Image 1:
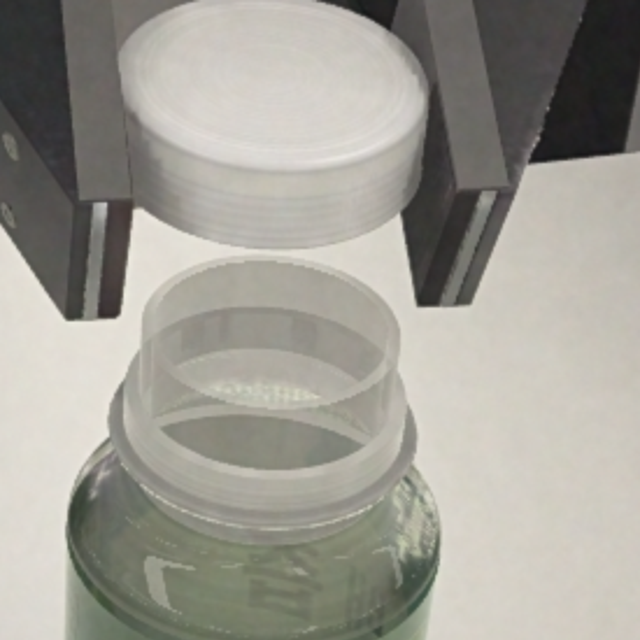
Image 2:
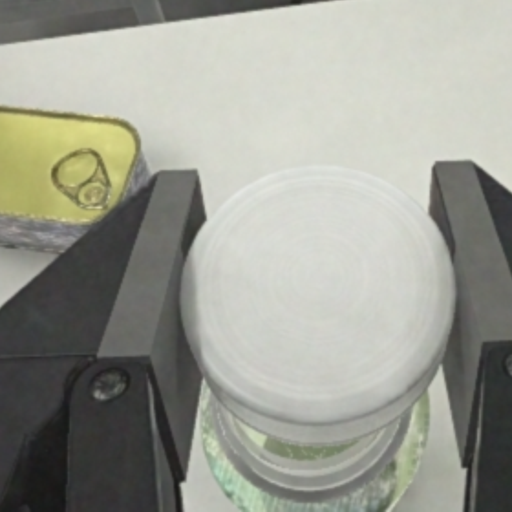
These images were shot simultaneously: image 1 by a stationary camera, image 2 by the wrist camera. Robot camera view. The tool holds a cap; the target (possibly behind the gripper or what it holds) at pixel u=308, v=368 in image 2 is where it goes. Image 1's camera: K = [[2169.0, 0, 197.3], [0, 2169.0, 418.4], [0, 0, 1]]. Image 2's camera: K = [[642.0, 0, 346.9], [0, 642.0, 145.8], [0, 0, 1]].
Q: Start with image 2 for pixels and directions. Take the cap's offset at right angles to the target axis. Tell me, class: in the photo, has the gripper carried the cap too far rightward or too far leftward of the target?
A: It has carried it too far rightward.

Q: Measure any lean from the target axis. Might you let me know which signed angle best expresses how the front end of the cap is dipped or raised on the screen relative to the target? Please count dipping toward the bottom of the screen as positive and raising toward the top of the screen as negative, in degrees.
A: +3.3°

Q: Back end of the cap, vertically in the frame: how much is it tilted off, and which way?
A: 3.3°, up

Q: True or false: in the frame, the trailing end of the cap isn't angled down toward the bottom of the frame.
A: True

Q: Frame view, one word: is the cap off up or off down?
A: up

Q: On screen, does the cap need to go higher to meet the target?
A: No
